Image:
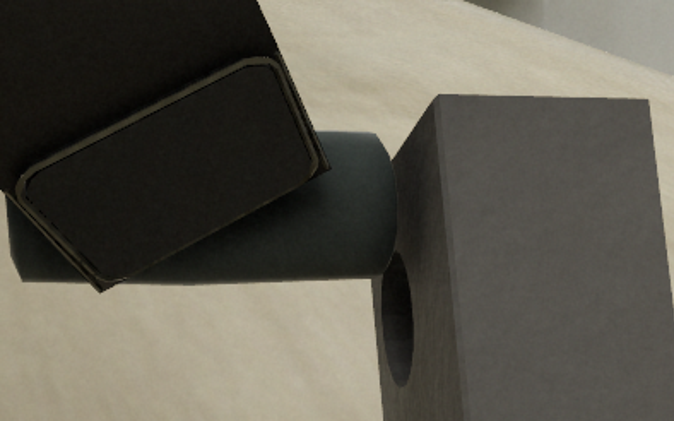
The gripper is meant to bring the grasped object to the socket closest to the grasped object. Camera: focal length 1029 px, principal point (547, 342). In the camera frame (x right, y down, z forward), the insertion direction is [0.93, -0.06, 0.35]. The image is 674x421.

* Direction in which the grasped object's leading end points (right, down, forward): [0.89, -0.08, 0.46]

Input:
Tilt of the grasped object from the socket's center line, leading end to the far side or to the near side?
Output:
Far side
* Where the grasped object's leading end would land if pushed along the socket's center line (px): (406, 204)

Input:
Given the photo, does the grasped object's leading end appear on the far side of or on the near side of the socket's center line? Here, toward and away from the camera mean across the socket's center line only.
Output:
Near side
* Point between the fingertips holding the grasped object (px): (194, 184)
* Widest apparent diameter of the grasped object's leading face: 145 px
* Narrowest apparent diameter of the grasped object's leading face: 45 px
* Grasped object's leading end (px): (378, 205)
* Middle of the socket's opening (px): (396, 318)

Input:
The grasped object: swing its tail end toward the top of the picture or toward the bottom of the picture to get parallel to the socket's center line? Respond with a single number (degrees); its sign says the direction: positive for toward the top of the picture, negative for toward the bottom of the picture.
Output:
0

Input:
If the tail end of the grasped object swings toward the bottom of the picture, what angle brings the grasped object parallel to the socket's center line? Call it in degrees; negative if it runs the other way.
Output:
0
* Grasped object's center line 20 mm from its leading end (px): (214, 207)
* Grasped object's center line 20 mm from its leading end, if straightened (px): (212, 208)
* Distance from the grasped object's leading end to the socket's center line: 17.5 mm
